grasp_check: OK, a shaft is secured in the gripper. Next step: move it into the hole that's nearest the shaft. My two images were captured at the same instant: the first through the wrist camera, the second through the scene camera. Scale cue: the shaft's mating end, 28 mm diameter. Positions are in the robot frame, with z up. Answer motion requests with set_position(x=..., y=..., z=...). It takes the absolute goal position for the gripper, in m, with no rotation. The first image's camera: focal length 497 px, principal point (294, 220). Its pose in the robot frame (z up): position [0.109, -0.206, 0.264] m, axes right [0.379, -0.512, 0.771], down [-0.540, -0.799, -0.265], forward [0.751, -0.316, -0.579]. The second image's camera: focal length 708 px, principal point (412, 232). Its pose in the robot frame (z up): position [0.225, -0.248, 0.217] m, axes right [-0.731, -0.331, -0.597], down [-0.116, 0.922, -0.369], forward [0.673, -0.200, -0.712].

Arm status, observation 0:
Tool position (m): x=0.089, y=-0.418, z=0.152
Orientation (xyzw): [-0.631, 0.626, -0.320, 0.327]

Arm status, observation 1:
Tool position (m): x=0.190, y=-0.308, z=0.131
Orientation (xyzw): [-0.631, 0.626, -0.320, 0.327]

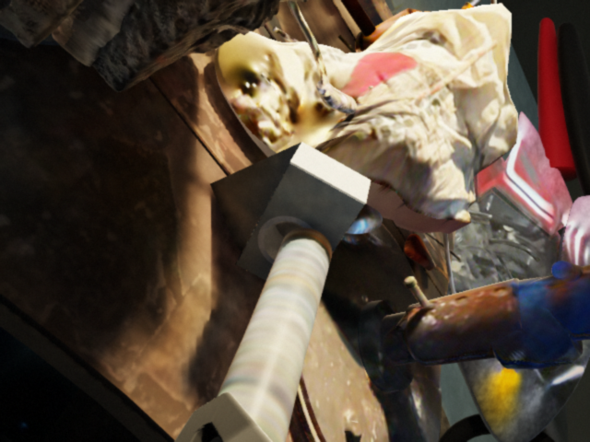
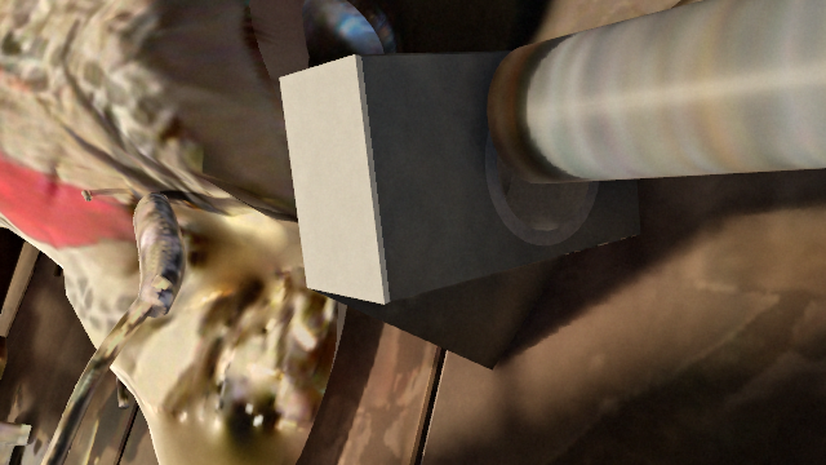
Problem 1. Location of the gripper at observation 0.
x=0.089, y=-0.418, z=0.152
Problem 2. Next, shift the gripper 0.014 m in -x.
set_position(x=0.176, y=-0.308, z=0.131)
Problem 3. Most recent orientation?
[-0.631, 0.626, -0.320, 0.327]
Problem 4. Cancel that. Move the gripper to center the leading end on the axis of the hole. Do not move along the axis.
set_position(x=0.188, y=-0.301, z=0.123)
